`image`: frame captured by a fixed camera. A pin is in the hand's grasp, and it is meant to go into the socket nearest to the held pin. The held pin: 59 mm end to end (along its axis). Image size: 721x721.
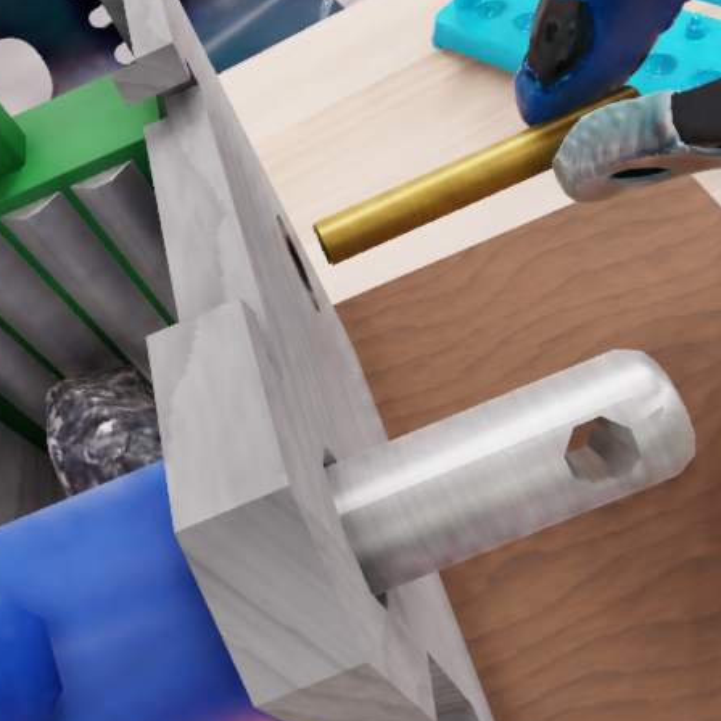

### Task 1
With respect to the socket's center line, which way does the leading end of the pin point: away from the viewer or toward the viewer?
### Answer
Toward
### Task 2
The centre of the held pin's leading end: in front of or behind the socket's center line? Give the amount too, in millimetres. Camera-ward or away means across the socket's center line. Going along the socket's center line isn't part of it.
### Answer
Hard to tell from this view: somewhere between 9.0 mm in front and 5.0 mm behind. I'd look again from closer, or from another side.
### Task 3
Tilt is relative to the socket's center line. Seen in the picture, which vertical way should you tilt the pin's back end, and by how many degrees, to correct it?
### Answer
Down, 2°
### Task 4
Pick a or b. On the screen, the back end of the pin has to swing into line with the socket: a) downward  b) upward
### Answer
a
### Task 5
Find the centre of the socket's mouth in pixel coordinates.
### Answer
(297, 263)
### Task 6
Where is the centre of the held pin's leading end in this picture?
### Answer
(320, 245)
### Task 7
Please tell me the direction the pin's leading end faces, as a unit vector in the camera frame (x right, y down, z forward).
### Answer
[-0.91, 0.41, -0.02]
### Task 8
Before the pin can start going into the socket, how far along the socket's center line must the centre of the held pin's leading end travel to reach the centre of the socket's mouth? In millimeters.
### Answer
4.7 mm
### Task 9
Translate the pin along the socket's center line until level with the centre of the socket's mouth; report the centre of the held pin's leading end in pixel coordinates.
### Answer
(294, 256)
